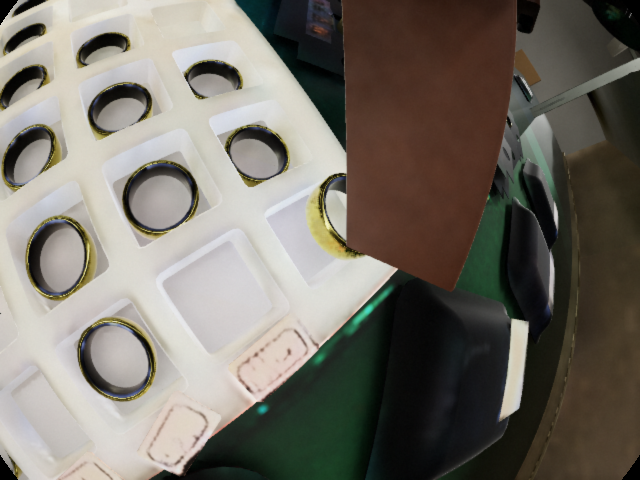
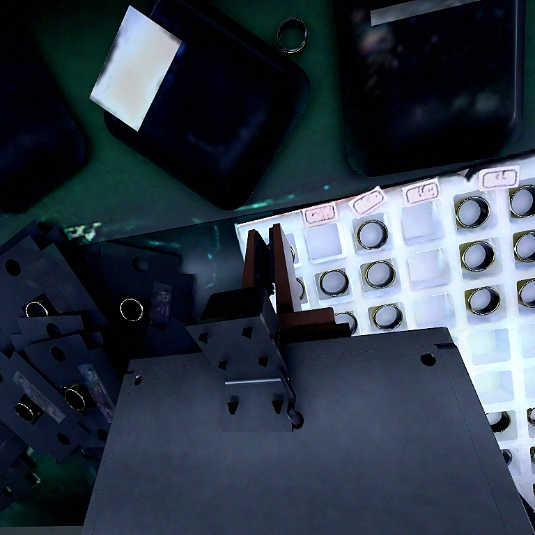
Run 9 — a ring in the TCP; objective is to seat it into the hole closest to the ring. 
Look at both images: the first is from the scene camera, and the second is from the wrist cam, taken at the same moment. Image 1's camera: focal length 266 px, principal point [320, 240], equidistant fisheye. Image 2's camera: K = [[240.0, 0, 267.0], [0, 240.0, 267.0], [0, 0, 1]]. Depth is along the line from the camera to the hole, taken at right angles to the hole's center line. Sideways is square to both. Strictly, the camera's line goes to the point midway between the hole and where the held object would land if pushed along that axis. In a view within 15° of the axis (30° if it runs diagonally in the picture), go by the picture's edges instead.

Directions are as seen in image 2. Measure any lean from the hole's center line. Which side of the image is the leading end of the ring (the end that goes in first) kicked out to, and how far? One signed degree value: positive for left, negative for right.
-4.6°

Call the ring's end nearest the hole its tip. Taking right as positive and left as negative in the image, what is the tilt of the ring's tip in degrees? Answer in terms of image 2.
4.6°

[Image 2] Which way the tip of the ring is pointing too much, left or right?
It points too much to the right.

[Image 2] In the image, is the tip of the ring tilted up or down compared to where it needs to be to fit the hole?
up
